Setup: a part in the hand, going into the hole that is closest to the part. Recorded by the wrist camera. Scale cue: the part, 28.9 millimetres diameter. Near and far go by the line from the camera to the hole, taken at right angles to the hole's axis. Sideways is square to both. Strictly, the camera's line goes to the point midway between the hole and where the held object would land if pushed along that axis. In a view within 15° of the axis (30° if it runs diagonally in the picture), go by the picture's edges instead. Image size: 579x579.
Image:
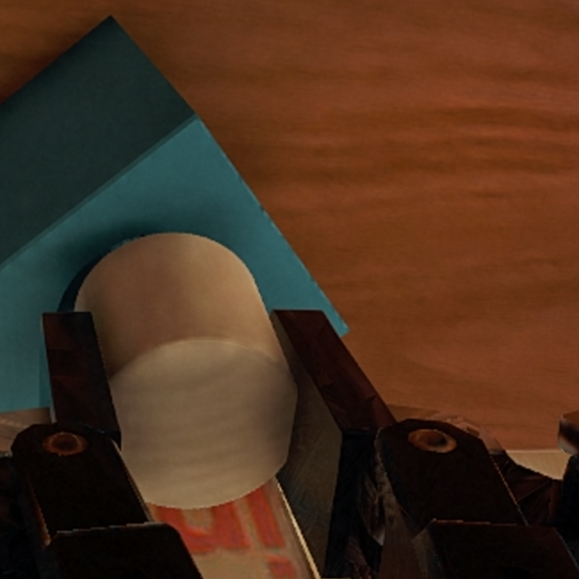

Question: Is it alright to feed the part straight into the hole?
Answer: Not yet. Swing the part's rear end 9 degrees to the right and 11 degrees away from the viewer, pivoting on its leading end. Shift the part 2.9 mm to the left and 5.0 mm away from the viewer. Then guide it straight in.
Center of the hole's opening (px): (144, 312)
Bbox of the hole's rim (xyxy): [54, 232, 231, 386]
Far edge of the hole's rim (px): (179, 369)
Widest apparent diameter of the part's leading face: 186 px
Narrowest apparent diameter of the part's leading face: 156 px
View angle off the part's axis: 33 degrees
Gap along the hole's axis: 8.3 mm
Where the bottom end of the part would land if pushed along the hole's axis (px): (147, 283)
